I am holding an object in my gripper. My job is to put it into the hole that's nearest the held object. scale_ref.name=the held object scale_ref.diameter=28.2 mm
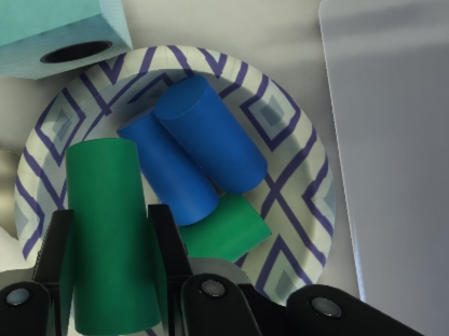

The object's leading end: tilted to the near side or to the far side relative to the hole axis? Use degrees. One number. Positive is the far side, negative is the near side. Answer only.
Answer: 22
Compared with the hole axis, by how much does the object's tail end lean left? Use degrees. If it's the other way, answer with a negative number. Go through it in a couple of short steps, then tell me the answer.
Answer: Leading end at (100, 148)
50 mm back along its center line: (115, 293)
If it were straight, that would be at (131, 272)
The difference has a component of 19.0 px left
At about 2.77 px/mm, that's 19.0 / 2.77 = 6.9 mm
Its tail end leans asin(6.9 / 50) = 8° that way, so its leading end points right
Final answer: 8
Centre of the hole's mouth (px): (76, 52)
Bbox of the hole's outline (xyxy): [44, 41, 108, 62]
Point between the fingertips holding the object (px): (110, 235)
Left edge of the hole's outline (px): (44, 60)
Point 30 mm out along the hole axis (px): (93, 118)
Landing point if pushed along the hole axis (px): (74, 44)
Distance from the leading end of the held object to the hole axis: 15.7 mm
